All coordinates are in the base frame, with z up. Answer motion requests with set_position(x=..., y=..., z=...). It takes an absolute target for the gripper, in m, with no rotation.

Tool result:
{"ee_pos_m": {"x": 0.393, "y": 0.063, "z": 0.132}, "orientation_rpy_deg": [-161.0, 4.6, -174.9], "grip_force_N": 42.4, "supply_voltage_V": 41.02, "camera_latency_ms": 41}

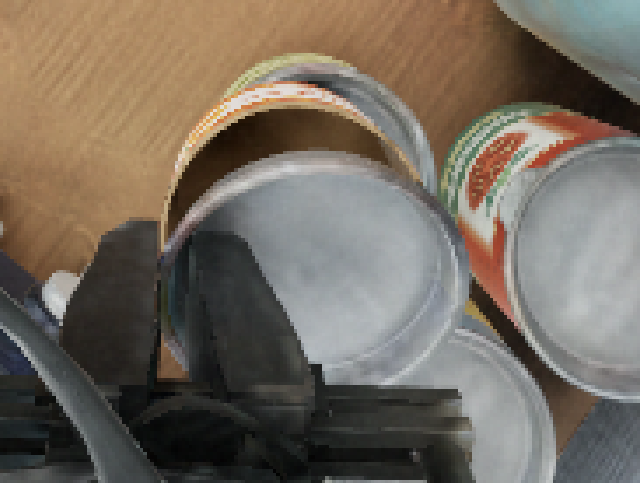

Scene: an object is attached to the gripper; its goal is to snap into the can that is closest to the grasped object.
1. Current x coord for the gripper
0.393

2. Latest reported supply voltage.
41.02 V

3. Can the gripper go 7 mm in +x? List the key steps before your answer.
Now at {"x": 0.393, "y": 0.063, "z": 0.132}
Move by {"x": 0.007, "y": 0.000, "z": 0.000}
x: 0.393 + 0.007 = 0.400
y: 0.063 + 0.000 = 0.063
z: 0.132 + 0.000 = 0.132
Final answer: set_position(x=0.400, y=0.063, z=0.132)
